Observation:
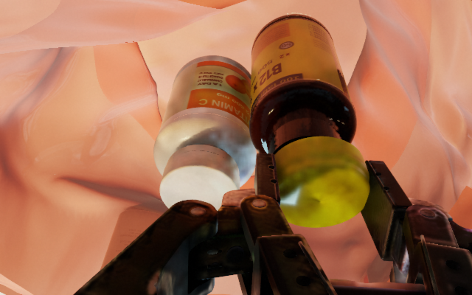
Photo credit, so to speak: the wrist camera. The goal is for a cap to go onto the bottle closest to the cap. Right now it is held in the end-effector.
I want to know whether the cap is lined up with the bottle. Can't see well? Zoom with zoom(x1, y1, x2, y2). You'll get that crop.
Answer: zoom(230, 70, 400, 240)
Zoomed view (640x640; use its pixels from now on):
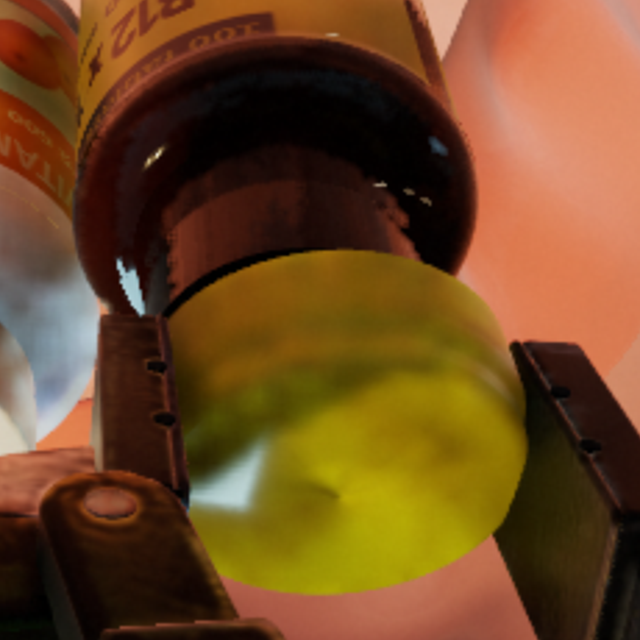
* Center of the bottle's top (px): x=292, y=364
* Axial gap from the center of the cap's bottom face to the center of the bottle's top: 3.2 mm
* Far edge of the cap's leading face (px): x=337, y=499
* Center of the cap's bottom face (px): x=321, y=385
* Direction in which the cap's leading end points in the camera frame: [0.03, -0.69, 0.72]

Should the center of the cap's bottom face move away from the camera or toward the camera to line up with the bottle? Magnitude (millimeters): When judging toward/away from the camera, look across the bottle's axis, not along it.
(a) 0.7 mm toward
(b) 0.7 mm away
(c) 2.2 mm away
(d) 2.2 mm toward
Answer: a

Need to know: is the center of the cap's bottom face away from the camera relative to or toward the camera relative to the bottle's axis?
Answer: Away
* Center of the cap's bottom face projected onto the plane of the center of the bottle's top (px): x=318, y=365
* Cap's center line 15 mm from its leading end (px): x=338, y=492

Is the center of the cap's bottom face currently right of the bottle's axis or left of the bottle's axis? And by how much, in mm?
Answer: Right, 2.8 mm
